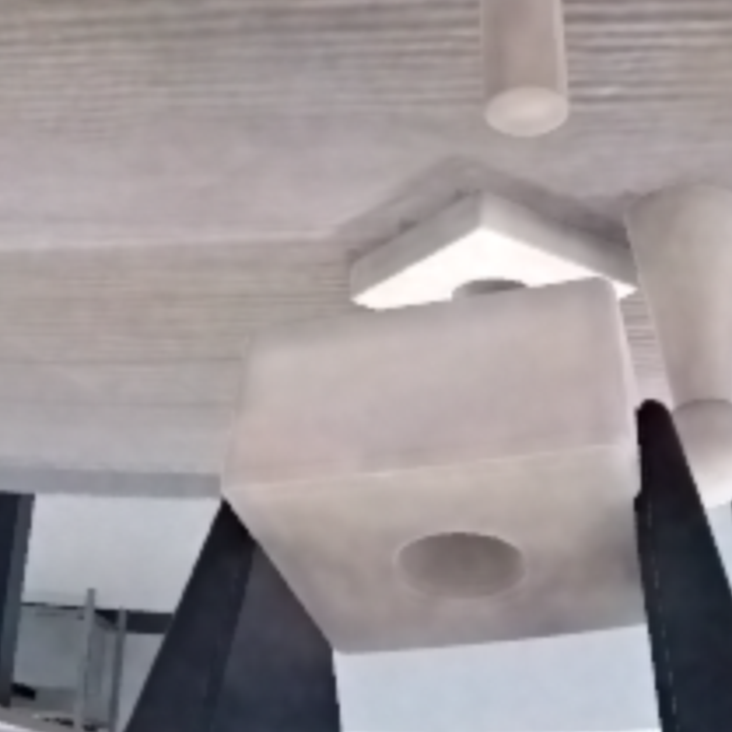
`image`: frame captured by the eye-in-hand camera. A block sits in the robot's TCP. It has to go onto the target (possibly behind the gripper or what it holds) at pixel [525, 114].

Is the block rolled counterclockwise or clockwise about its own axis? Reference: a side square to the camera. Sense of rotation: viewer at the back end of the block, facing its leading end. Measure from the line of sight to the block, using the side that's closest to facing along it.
Counterclockwise

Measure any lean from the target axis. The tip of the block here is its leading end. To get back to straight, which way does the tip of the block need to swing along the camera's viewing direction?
Toward the camera

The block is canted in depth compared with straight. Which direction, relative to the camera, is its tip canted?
Away from the camera

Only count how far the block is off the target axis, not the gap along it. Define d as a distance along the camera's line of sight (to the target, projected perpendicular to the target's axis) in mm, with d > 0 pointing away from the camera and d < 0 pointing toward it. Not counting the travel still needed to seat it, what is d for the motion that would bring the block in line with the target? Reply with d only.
2.9

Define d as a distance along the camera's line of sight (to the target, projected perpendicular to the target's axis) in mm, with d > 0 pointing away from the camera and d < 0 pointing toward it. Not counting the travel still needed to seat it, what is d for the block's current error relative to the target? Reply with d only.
-2.9

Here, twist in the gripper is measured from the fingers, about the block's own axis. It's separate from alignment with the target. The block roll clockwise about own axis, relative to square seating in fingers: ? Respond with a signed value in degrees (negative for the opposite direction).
0

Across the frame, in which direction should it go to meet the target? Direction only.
right

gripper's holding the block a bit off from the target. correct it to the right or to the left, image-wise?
to the right
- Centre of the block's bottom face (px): (463, 409)
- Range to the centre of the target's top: 12.0 cm
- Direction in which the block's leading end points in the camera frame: [0.07, -0.64, 0.76]
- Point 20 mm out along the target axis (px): (533, 295)
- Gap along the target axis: 32.1 mm
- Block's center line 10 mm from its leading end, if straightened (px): (463, 522)
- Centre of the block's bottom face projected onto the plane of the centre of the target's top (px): (461, 100)
